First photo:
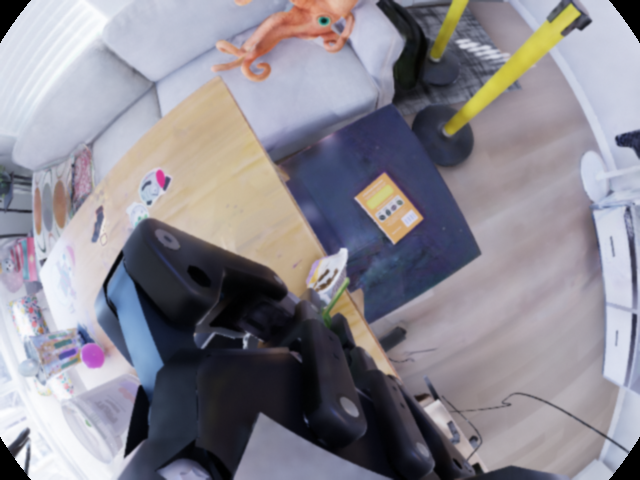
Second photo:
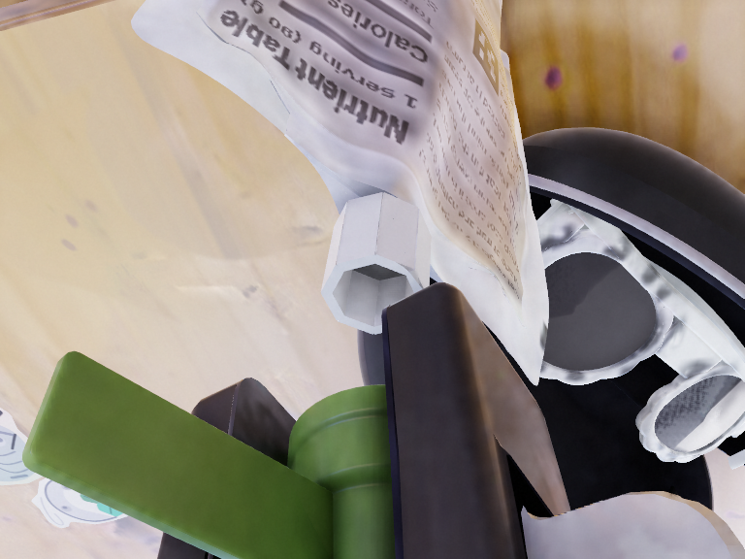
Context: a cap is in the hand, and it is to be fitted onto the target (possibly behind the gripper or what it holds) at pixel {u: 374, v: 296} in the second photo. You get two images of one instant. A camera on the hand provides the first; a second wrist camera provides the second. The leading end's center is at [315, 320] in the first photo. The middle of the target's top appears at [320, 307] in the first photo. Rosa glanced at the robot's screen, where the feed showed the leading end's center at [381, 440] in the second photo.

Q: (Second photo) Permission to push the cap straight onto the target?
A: Not yet. Swing the cap's rear end 4.4° left, pivoting on its leading end. Shift the cap 2 mm left and 1 mm closer to the camera. Then guide it straight on.
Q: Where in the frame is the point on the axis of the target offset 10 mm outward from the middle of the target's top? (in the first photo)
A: [318, 311]
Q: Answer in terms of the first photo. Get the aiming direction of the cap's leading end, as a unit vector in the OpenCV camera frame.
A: [0.09, -0.09, 0.99]
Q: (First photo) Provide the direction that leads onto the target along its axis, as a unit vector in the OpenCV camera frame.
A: [0.10, -0.02, 1.00]
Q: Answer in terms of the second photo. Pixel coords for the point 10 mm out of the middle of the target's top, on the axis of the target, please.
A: [367, 358]
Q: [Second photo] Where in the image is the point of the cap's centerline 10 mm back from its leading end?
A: [382, 532]
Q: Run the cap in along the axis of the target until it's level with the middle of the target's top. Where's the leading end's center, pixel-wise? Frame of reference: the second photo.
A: [393, 305]
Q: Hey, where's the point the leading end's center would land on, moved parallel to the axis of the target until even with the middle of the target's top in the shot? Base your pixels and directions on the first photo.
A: [318, 310]
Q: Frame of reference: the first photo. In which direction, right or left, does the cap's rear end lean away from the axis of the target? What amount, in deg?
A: 1.6° right
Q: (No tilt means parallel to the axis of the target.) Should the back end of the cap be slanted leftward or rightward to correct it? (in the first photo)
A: It should be slanted leftward.
